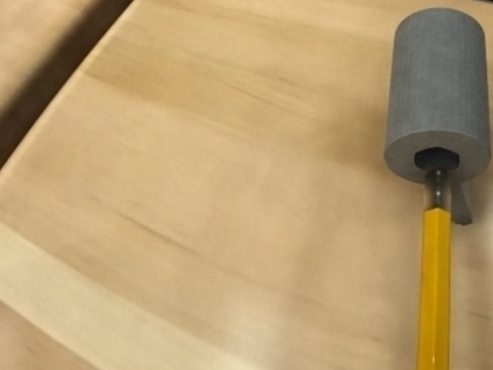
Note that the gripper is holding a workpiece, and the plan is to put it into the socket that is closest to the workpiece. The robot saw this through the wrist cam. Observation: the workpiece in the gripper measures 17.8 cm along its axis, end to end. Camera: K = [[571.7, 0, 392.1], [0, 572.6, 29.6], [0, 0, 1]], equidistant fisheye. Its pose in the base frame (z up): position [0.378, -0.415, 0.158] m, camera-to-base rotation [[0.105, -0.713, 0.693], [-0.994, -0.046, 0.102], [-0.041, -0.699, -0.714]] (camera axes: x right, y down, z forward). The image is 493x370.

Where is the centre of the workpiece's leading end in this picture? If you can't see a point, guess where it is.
(437, 172)
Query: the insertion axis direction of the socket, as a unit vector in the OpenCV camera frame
[0.07, -0.71, 0.70]
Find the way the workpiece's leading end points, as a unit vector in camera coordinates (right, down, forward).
[0.07, -0.60, 0.80]
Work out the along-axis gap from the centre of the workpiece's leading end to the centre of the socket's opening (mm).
2.1
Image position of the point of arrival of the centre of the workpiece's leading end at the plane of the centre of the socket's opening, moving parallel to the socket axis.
(437, 166)
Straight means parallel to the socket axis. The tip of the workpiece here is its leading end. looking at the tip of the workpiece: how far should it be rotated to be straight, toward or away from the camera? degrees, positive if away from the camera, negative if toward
-9°
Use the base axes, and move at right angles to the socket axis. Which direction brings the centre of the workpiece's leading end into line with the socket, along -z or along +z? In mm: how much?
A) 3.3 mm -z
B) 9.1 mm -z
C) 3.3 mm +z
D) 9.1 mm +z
C
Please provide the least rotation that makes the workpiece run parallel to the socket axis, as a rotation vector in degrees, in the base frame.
[0, -9, 0]
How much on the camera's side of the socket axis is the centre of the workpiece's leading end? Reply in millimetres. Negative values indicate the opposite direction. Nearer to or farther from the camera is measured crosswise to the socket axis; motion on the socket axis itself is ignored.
-3.3
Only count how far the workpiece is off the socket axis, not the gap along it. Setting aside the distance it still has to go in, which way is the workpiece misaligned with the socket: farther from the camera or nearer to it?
Farther
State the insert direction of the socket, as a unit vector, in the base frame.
[1.00, 0.04, 0.00]
